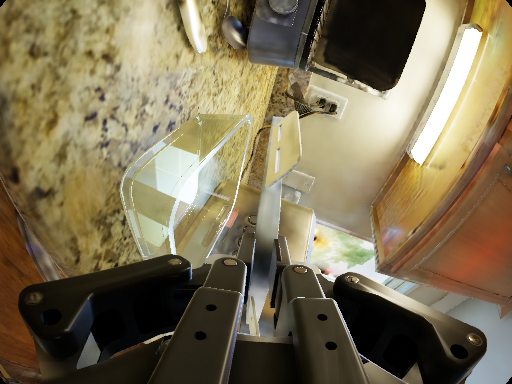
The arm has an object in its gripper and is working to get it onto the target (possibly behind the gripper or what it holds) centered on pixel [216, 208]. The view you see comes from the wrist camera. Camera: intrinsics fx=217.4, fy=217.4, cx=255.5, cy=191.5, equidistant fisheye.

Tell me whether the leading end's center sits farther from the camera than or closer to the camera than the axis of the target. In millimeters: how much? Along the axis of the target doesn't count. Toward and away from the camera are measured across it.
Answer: Hard to tell from this view: probably between 4.0 mm closer and 16.0 mm farther. I'd look again from closer, or from another side.
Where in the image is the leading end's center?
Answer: (259, 224)
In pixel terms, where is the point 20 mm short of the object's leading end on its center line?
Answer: (279, 226)
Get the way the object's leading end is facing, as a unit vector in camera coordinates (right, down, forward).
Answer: [-0.99, -0.12, 0.05]
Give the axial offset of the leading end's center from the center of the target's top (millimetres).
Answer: 46.8 mm
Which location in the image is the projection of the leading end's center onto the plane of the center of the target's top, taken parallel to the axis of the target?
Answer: (216, 207)
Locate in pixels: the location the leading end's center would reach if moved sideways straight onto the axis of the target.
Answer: (259, 224)
